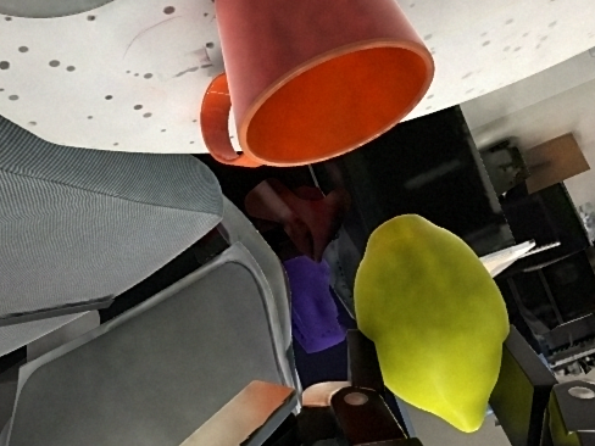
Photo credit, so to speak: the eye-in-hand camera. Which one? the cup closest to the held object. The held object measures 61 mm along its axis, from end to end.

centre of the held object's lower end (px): [392, 219]
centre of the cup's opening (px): [337, 113]
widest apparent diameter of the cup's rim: 195 px
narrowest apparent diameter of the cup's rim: 89 px
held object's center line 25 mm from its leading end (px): [424, 305]
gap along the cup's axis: 34.5 mm
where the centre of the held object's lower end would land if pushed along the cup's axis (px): [348, 107]

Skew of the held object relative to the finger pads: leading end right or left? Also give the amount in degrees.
19° left

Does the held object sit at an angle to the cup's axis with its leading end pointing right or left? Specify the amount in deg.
1° right

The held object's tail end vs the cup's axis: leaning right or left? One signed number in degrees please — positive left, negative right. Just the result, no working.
+1

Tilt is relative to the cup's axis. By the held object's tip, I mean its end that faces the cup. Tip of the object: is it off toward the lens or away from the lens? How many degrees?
Toward the lens, 4°

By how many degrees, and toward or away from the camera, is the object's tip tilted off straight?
4 degrees, toward the camera.
